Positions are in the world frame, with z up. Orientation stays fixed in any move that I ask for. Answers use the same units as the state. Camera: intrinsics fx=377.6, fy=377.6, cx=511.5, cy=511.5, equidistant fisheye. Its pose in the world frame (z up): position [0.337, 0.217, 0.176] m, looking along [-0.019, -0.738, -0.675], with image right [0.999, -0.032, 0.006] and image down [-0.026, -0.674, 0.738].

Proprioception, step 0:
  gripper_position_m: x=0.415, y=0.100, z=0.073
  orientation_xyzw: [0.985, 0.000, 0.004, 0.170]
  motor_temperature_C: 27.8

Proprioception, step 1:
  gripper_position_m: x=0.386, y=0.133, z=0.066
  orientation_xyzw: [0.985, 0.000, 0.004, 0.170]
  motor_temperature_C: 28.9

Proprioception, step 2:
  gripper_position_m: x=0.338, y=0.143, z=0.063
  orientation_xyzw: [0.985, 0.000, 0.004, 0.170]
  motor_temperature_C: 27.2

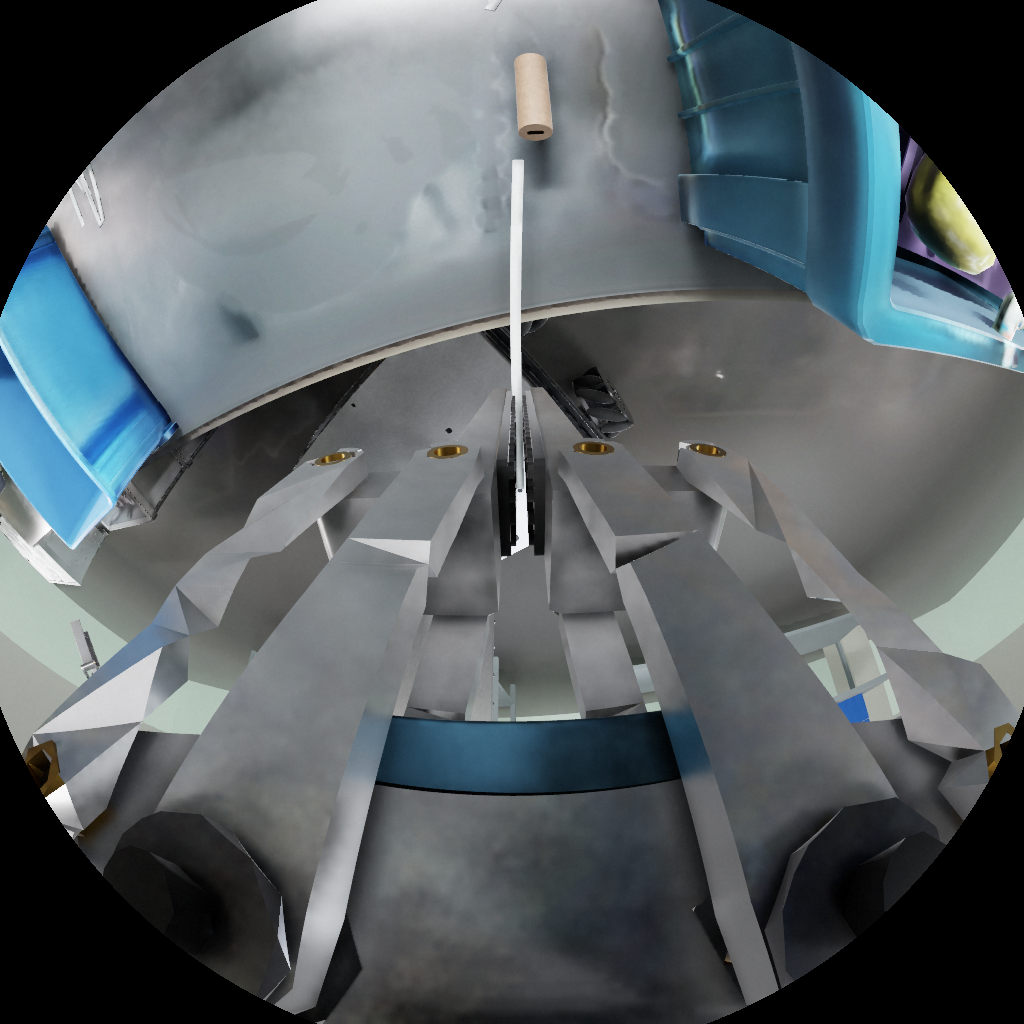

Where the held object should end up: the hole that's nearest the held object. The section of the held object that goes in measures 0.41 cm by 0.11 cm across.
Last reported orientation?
[0.985, 0.000, 0.004, 0.170]
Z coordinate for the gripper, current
0.063 m
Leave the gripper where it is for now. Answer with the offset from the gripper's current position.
x=0.000, y=0.000, z=0.000
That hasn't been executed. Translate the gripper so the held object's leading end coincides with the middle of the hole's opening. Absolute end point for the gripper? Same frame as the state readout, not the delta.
x=0.343, y=0.153, z=0.064
